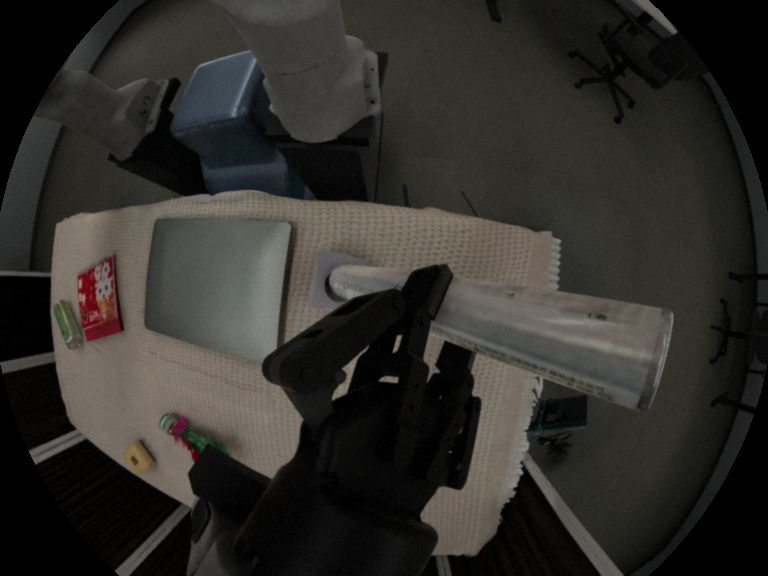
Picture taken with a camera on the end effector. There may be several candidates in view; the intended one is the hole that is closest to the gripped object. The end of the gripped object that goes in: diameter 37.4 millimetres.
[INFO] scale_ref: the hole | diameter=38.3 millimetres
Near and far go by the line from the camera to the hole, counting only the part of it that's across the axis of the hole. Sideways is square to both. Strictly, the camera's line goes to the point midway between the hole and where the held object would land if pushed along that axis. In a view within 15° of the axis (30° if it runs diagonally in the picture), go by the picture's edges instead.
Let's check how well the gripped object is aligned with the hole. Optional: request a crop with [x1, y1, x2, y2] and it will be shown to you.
[280, 210, 400, 330]
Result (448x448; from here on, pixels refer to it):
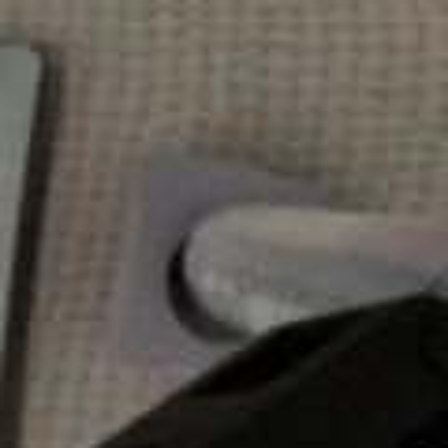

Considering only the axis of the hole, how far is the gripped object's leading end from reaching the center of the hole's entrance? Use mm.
Can't tell exactly at this size: about 0 to 20 mm. A closer look would settle it.

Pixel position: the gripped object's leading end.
(237, 262)

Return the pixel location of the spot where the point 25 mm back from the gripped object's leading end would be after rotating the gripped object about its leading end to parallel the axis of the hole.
(267, 248)

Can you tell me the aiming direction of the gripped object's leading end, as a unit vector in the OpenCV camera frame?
[-0.49, -0.12, 0.87]

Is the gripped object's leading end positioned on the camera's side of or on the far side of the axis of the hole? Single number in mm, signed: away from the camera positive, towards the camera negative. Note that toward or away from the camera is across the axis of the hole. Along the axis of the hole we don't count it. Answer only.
4

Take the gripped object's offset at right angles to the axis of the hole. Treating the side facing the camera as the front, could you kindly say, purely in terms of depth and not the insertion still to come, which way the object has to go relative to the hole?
Toward the front

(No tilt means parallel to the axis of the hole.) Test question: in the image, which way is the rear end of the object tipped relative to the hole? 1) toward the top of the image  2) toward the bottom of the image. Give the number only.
2

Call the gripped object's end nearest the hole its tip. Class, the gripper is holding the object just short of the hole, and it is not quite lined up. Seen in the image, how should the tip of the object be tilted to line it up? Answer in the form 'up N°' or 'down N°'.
down 14°

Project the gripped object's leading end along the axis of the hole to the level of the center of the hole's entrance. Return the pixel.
(228, 266)

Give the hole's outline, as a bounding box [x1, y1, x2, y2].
[167, 227, 278, 344]

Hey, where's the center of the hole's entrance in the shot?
(223, 285)

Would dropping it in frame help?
Yes
